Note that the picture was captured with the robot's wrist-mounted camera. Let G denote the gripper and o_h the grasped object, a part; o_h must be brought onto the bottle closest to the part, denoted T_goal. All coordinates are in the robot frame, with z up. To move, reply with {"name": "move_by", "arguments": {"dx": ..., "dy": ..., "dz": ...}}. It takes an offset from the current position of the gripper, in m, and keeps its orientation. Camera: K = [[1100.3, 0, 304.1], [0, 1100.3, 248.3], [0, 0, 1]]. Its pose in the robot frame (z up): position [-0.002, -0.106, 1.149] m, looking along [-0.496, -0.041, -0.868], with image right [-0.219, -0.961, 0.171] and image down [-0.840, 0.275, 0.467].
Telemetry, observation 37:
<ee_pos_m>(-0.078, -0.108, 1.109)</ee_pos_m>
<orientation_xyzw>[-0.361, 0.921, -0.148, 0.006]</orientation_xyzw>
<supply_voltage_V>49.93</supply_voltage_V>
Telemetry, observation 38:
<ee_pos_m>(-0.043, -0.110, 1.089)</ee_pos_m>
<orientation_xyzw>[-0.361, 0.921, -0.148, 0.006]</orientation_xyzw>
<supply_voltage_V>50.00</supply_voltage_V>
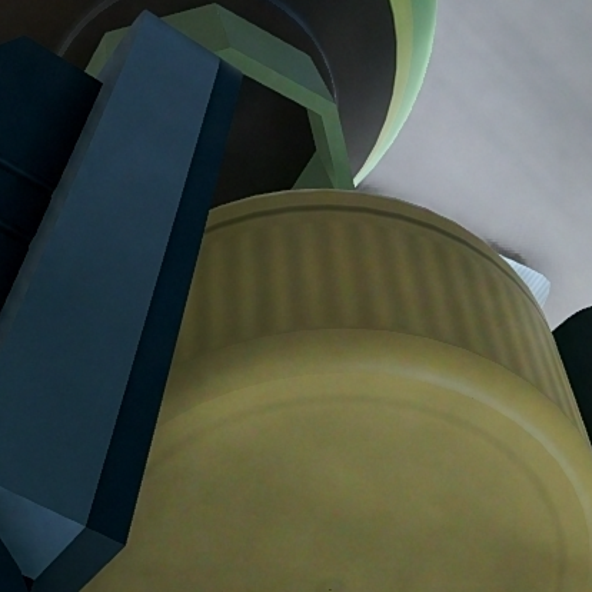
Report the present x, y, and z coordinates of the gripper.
(-0.043, -0.110, 1.089)
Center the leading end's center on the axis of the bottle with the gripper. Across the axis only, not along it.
{"name": "move_by", "arguments": {"dx": 0.003, "dy": 0.003, "dz": 0.000}}
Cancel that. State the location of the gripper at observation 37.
(-0.078, -0.108, 1.109)
